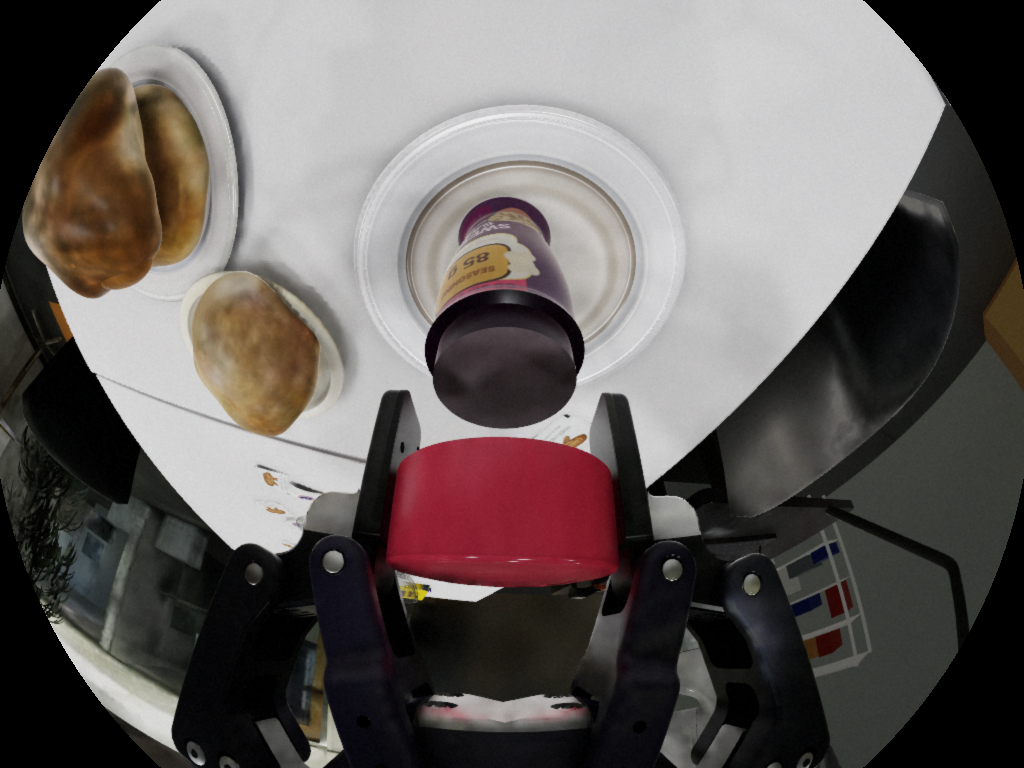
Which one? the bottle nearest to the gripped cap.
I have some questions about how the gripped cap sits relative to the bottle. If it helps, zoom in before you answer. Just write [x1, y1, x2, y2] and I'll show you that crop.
[260, 260, 730, 730]
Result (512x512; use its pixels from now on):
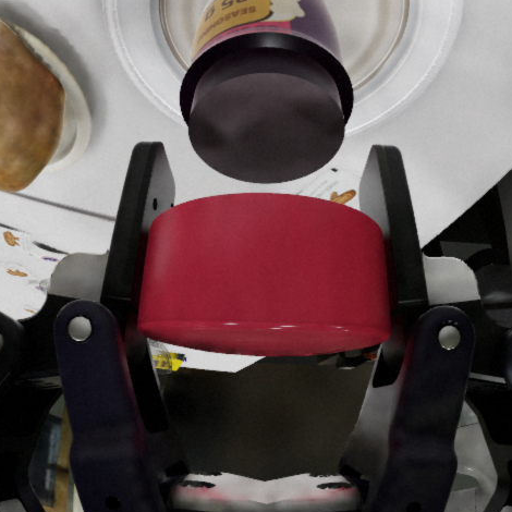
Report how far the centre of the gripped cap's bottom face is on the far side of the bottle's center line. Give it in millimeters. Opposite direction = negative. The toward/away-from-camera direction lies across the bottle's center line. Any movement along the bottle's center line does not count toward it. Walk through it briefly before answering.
Leading end at (266, 246), bottle at (266, 136)
Gap along the axis ≈ 32.7 mm
Pushed straight on, it lands at (265, 136)
Its miss has a component of 0.0 px towards the camera
Scale that way ≈ 2.6 px/mm
Offset = 0.0 / 2.6 = 0.0 mm
So: 0.0
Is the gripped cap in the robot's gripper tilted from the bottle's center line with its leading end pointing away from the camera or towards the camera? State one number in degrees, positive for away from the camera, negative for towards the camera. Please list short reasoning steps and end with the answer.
If it were straight, the gripped cap would be seen about 62° from end-on
It's seen about 69° from end-on
Its rear end leans 69 - 62 = 7° away from the camera, so its leading end points towards the camera
So: -7
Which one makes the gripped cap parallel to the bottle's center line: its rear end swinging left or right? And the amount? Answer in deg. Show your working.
Leading end at (266, 246)
20 mm back along its center line: (263, 338)
If it were straight, that would be at (266, 336)
The difference has a component of 3.1 px left
At about 5.19 px/mm, that's 3.1 / 5.19 = 0.6 mm
Its rear end leans asin(0.6 / 20) = 2° that way, so its leading end points right
So: 2° right
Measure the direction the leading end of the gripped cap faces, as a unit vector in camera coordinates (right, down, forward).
[0.01, -0.80, 0.60]
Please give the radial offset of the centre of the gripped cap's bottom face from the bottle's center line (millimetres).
0.3
